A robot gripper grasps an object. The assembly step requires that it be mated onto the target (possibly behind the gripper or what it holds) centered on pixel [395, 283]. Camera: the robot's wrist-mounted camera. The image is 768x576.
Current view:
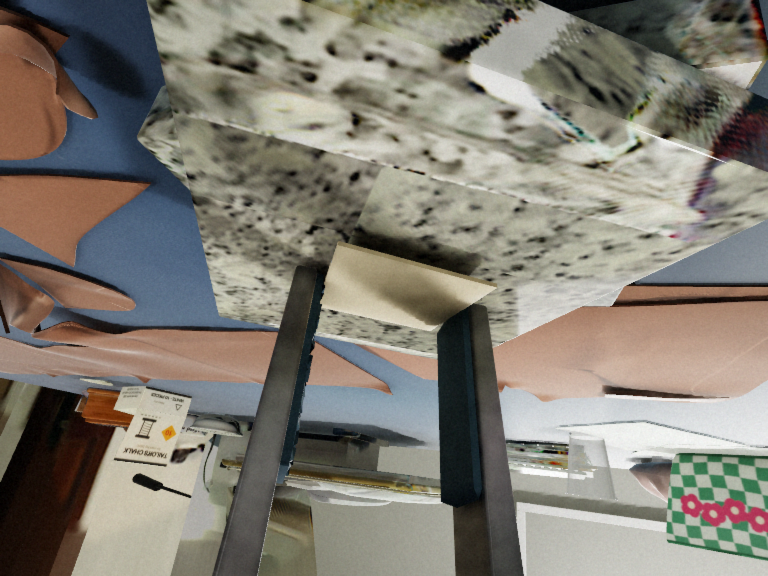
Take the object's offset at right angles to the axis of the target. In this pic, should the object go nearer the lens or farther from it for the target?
Farther

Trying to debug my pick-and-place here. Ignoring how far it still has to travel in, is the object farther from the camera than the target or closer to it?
Closer

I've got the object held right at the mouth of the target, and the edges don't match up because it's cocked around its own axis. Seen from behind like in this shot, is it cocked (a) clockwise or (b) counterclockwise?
b

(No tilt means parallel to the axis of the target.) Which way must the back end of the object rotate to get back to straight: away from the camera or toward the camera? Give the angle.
Toward the camera, 3°
